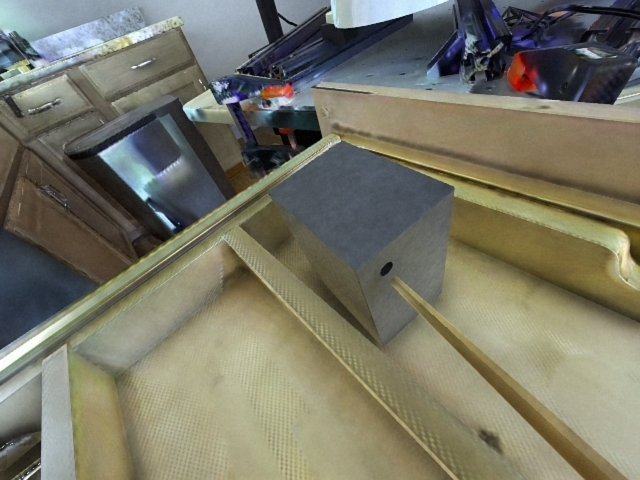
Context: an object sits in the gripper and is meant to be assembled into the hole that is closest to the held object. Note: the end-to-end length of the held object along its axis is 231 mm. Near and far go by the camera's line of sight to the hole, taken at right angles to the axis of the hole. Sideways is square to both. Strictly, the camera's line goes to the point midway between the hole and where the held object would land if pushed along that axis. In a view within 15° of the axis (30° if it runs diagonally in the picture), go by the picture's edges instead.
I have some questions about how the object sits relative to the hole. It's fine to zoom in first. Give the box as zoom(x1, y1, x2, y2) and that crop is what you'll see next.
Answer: zoom(340, 220, 470, 350)
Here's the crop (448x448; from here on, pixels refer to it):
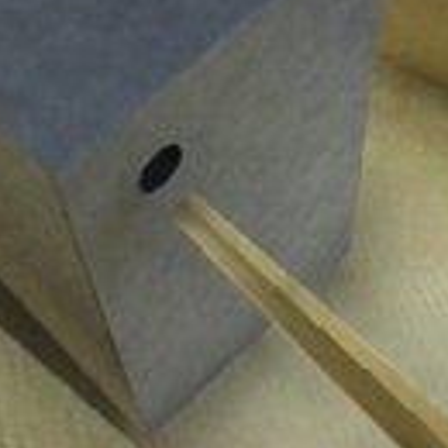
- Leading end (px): [184, 206]
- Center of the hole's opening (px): [160, 168]
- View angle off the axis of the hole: 64°
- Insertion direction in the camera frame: [-0.56, -0.51, 0.65]
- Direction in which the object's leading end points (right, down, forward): [-0.51, -0.56, 0.65]
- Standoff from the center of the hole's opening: 4.3 mm
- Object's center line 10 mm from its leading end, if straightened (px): [279, 284]
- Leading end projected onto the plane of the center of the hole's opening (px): [147, 177]
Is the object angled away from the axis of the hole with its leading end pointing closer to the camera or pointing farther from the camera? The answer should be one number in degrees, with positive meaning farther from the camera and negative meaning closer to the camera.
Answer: 1
